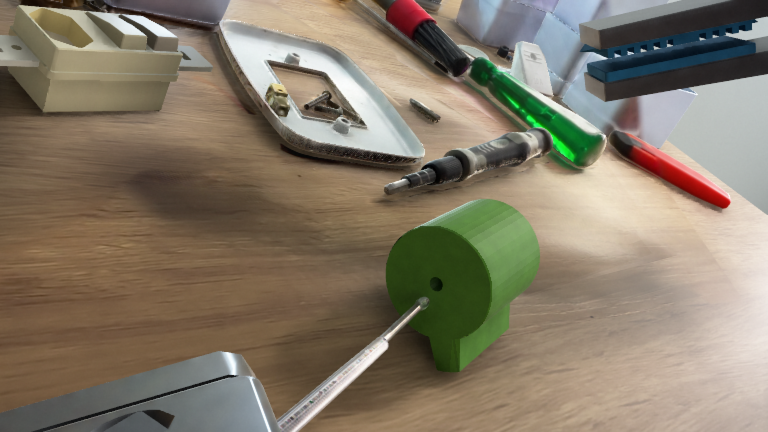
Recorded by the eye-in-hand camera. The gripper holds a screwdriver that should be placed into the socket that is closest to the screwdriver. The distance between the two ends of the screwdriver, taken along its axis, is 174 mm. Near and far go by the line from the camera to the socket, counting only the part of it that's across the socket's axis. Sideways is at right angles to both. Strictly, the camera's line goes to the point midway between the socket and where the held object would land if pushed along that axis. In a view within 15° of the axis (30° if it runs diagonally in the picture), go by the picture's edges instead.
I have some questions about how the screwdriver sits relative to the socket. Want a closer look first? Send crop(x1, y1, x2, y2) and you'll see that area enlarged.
crop(400, 250, 500, 350)
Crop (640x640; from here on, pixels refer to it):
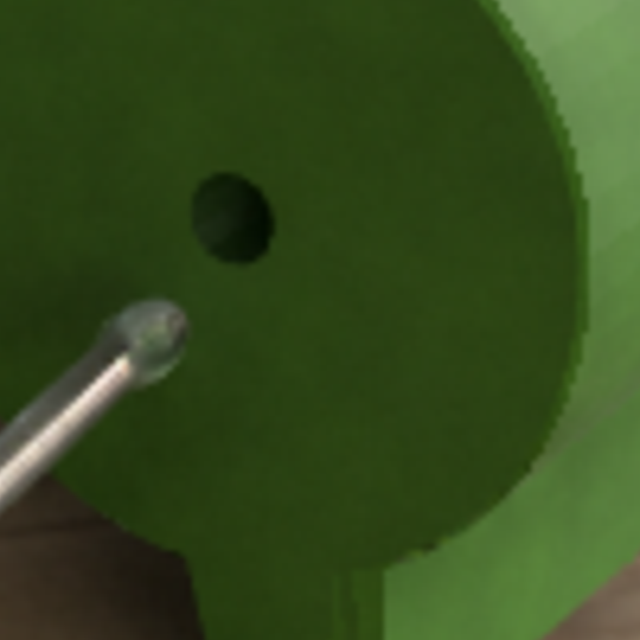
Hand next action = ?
Tilt the screwdriver's rear end 5 deg up in the image, pivoting on its leading end. Shift the screwdriver 2.8 mm up in the image and 7.2 mm toward the camera. Then guide it straight in.
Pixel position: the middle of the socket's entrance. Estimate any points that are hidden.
(231, 219)
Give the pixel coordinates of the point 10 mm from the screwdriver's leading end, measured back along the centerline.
(83, 396)
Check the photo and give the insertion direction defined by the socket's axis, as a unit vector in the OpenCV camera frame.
[0.51, -0.22, 0.83]
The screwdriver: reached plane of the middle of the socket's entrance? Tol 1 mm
Yes
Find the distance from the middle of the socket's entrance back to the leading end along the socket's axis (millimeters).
0.1 mm
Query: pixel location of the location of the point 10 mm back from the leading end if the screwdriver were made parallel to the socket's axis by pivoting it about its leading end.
(73, 383)
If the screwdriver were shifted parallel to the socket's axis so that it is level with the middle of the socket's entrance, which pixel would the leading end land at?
(164, 324)
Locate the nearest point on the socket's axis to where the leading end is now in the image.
(230, 219)
